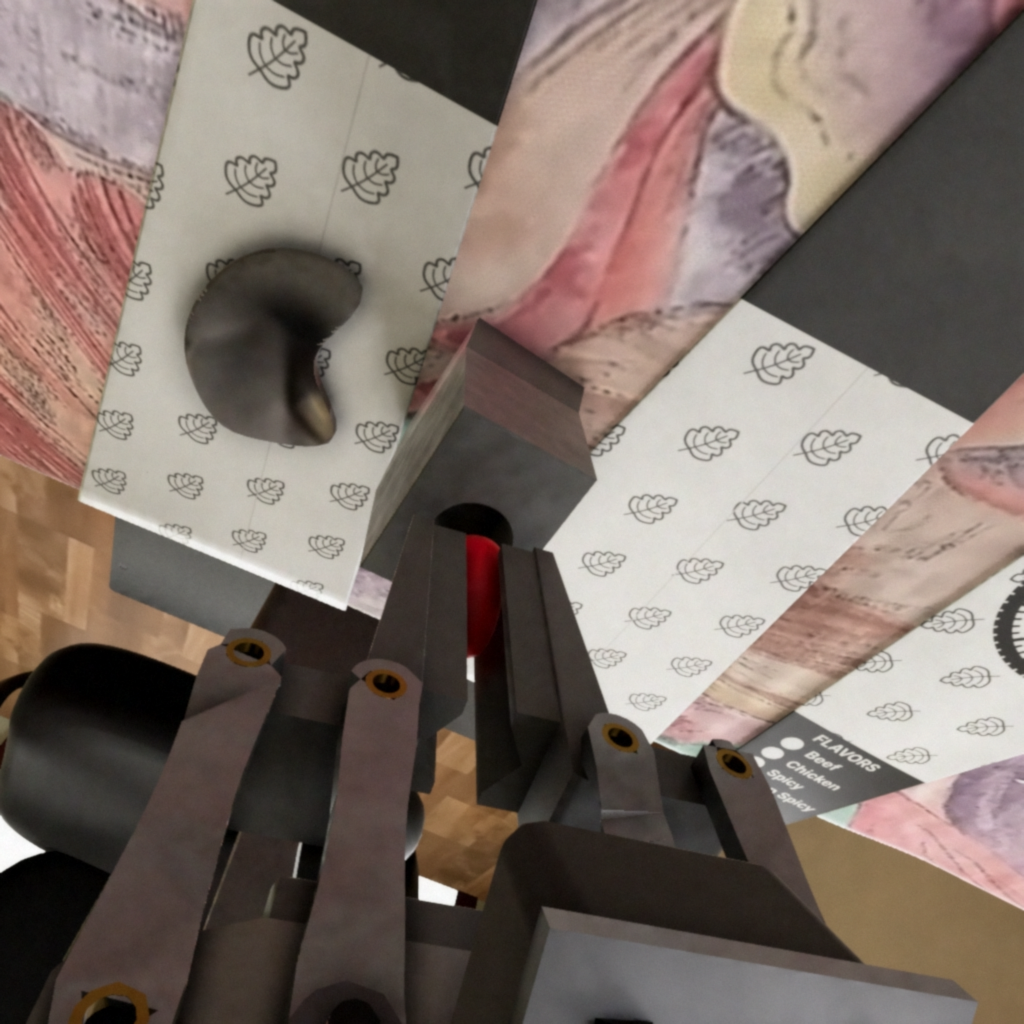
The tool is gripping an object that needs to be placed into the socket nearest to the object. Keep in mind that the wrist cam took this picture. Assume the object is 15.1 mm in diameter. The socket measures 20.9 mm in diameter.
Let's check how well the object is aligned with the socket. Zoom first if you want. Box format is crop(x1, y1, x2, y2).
crop(340, 430, 590, 680)
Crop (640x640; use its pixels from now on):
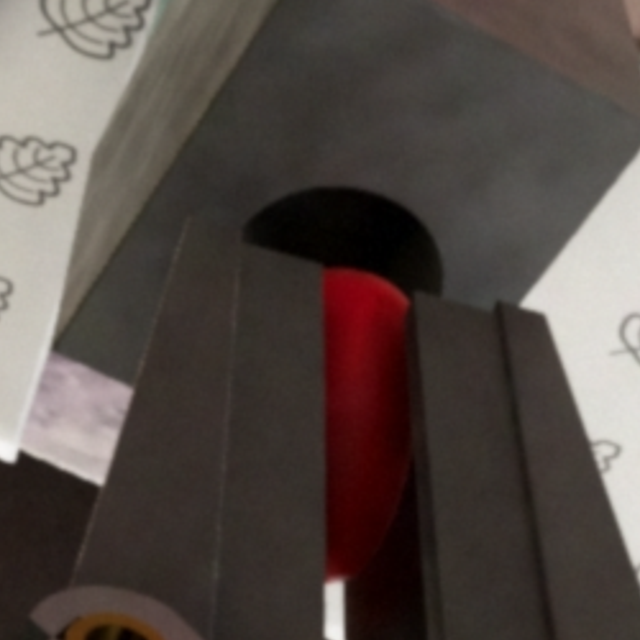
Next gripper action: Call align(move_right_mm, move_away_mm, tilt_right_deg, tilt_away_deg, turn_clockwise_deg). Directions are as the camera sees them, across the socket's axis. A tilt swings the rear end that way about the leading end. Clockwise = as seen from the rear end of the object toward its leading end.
align(-0.4, 0.6, 1, 0, 0)
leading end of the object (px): (338, 335)
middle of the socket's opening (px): (335, 279)
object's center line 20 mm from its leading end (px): (333, 473)
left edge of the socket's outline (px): (225, 279)
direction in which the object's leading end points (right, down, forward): [-0.02, -0.52, 0.85]
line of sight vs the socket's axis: 33°
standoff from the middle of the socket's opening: 10.0 mm
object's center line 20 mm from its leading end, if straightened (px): (337, 474)
